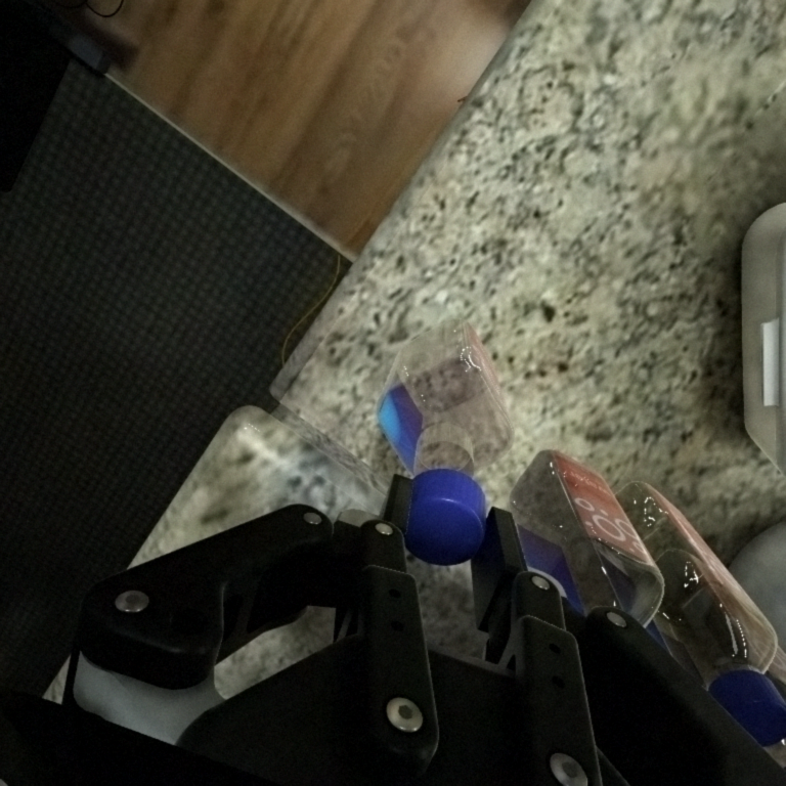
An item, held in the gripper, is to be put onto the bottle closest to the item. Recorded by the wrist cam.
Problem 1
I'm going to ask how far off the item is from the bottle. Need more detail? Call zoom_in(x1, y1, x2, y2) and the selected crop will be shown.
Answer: zoom_in(380, 410, 530, 560)
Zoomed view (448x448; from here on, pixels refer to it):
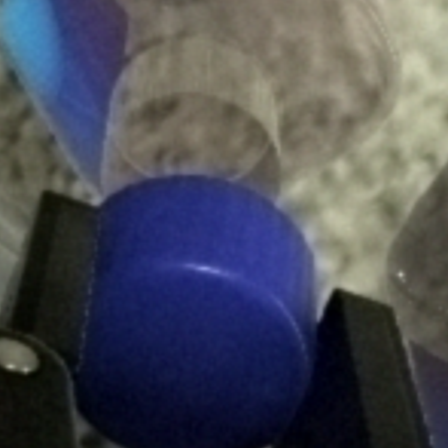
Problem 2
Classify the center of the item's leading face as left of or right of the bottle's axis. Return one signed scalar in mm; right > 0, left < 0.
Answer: 0.6
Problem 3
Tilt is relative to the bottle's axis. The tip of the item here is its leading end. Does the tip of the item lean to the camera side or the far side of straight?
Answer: It leans to the camera side, by 7°.
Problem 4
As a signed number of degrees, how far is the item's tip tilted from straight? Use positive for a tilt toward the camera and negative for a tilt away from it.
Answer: +7°
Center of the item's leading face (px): (191, 280)
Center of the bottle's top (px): (189, 176)
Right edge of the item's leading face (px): (319, 291)
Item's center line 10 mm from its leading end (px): (186, 333)
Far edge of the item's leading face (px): (189, 380)
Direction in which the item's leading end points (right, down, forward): [0.16, -0.41, 0.90]
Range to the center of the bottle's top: 21.7 cm
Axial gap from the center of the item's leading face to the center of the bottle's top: 29.1 mm
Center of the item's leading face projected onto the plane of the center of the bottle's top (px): (194, 174)
